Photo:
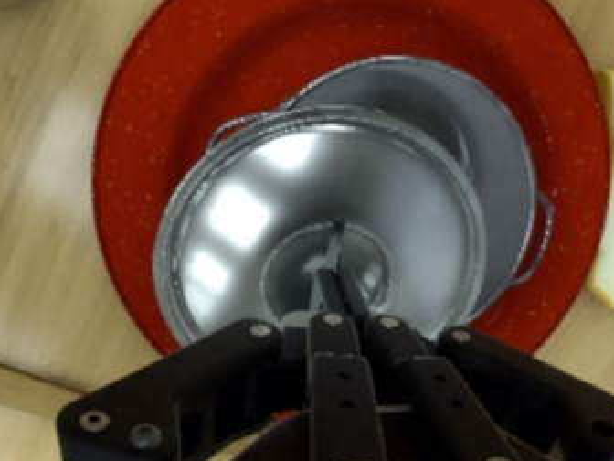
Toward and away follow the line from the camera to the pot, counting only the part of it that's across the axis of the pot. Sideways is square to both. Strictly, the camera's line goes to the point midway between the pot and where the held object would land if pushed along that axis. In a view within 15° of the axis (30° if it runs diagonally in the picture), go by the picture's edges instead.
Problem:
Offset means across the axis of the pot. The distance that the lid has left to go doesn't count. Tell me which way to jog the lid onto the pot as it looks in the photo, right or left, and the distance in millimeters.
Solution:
Right, 33.8 millimeters
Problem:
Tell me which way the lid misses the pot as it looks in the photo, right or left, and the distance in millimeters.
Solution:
Left, 33.8 millimeters
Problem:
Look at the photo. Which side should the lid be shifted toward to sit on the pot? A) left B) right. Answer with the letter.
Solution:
B
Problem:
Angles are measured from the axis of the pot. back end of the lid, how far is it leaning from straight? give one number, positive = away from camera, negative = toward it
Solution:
+6°
